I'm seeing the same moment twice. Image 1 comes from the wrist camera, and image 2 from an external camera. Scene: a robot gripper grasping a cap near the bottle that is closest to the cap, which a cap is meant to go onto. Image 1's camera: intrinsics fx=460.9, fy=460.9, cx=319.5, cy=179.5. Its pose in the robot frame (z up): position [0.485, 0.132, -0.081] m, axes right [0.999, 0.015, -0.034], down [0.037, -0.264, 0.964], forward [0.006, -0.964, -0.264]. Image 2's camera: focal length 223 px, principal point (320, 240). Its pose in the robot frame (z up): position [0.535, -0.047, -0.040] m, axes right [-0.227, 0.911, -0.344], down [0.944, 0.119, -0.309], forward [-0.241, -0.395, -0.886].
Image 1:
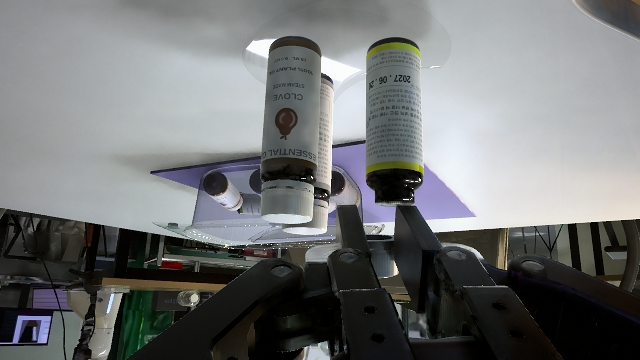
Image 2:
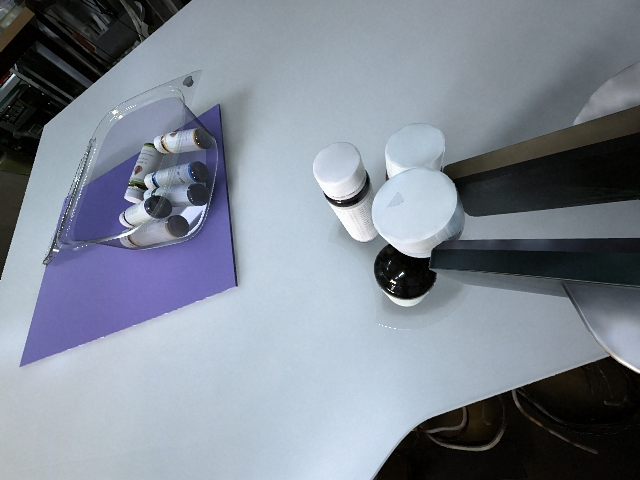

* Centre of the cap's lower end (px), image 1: (371, 237)
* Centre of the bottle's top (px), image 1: (394, 202)
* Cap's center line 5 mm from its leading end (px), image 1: (371, 250)
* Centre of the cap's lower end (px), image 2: (422, 222)
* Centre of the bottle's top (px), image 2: (403, 263)
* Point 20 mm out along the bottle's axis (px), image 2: (402, 247)
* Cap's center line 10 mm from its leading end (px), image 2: (413, 209)
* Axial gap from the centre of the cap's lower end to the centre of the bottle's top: 15 mm
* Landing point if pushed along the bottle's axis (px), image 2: (419, 238)
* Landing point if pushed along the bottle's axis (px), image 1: (371, 199)
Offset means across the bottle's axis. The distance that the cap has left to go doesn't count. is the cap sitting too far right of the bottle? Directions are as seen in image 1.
no
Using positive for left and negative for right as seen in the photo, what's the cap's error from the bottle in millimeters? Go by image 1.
+9 mm
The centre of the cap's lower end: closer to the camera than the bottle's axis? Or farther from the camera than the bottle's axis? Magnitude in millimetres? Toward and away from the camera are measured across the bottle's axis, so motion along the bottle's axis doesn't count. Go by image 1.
Closer, 6 mm
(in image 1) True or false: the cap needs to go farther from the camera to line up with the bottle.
True
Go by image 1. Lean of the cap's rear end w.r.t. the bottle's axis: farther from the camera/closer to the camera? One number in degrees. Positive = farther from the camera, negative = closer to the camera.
+16
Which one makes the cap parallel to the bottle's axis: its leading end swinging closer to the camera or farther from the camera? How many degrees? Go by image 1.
Farther, 16°
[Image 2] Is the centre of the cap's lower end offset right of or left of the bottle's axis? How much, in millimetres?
Right, 5 mm
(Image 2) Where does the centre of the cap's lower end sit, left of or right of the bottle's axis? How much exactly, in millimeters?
Right, 5 mm
